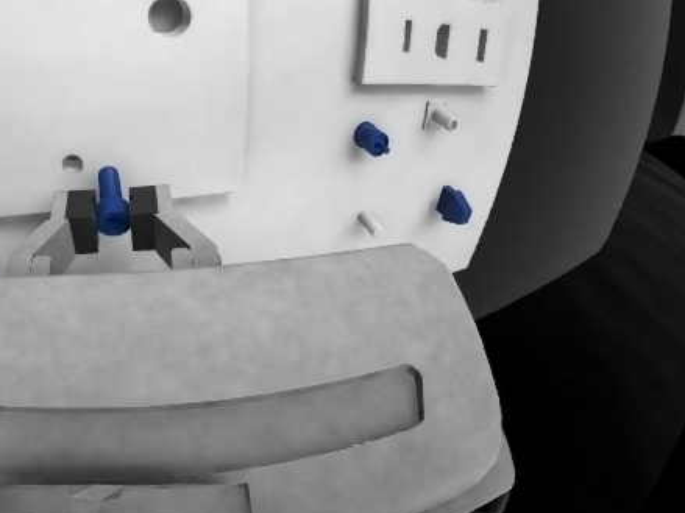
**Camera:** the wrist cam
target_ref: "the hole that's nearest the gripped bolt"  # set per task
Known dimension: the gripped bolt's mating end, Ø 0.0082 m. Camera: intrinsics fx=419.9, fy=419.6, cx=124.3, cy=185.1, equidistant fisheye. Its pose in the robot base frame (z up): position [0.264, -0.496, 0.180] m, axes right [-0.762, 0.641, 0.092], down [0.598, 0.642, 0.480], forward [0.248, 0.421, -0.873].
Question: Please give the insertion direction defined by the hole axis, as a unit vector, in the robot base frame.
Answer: [0.00, 0.00, -1.00]

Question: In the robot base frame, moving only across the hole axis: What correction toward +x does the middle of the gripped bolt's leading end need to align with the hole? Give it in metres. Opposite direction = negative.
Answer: 0.0117

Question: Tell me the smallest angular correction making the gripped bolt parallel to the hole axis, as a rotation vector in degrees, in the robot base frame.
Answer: [10, -7, 0]

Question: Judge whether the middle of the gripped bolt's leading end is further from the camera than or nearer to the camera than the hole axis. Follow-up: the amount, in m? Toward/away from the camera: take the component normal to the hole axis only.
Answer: nearer, 0.0008 m

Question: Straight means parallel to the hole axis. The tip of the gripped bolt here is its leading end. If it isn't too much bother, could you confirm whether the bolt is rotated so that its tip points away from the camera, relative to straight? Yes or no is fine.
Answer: No

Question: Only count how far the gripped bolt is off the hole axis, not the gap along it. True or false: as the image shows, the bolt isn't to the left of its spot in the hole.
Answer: True

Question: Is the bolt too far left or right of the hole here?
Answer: right

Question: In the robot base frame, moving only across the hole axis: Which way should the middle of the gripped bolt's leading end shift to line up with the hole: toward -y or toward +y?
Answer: -y

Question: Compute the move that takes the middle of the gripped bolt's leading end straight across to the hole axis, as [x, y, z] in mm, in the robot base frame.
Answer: [11.7, -8.8, 0.0]
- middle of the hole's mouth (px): (72, 165)
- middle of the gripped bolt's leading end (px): (108, 174)
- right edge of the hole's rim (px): (83, 164)
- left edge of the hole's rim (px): (61, 165)
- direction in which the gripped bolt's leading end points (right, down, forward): [-0.10, -0.65, 0.75]
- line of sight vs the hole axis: 26°
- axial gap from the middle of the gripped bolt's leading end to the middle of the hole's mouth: 0.0114 m
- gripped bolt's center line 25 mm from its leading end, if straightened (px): (112, 206)
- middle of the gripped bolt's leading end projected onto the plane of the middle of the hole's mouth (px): (106, 161)
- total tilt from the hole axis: 12°
